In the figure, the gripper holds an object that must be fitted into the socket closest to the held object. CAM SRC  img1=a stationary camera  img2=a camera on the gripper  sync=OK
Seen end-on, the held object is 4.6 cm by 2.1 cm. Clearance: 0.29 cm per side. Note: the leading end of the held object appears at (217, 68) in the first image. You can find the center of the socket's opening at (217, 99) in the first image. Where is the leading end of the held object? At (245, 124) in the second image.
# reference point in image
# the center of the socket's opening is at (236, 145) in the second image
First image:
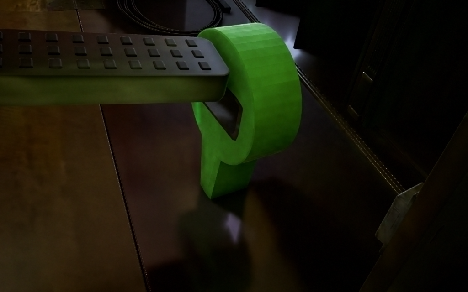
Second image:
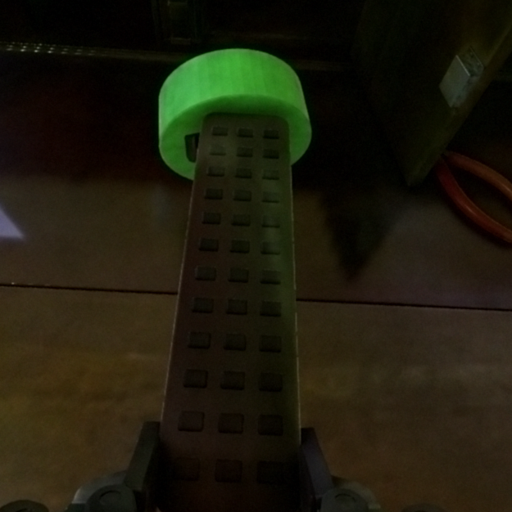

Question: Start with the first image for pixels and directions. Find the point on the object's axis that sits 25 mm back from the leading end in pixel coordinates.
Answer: (178, 68)
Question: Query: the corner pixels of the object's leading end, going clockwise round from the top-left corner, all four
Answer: (210, 39), (232, 72), (225, 99), (205, 65)
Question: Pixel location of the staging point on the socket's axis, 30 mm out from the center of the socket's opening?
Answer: (175, 107)
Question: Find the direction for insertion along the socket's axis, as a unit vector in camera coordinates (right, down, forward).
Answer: [0.86, -0.23, 0.45]
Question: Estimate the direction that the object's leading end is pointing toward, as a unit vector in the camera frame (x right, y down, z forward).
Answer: [0.91, -0.06, 0.41]
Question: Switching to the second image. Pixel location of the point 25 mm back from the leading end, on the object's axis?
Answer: (243, 159)
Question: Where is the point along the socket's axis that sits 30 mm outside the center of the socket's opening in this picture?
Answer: (241, 189)
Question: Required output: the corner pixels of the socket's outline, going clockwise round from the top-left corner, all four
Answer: (191, 135), (281, 129), (277, 155), (194, 161)
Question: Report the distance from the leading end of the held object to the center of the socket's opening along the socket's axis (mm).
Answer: 4.7
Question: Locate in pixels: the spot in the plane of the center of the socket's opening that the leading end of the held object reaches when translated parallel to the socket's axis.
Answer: (244, 117)
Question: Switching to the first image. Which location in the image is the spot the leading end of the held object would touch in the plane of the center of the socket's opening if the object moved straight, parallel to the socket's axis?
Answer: (224, 67)
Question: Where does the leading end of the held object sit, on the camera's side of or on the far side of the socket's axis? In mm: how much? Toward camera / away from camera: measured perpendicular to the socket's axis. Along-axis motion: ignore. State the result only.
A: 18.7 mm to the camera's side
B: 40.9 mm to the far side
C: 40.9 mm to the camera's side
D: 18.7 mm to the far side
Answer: A
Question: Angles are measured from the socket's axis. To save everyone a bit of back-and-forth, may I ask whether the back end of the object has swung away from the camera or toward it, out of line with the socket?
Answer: Away
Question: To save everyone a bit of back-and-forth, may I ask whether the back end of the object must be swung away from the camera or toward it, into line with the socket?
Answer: Toward
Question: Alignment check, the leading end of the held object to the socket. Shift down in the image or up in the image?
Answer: down
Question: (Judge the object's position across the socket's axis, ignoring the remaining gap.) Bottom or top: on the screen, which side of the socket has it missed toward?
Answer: top
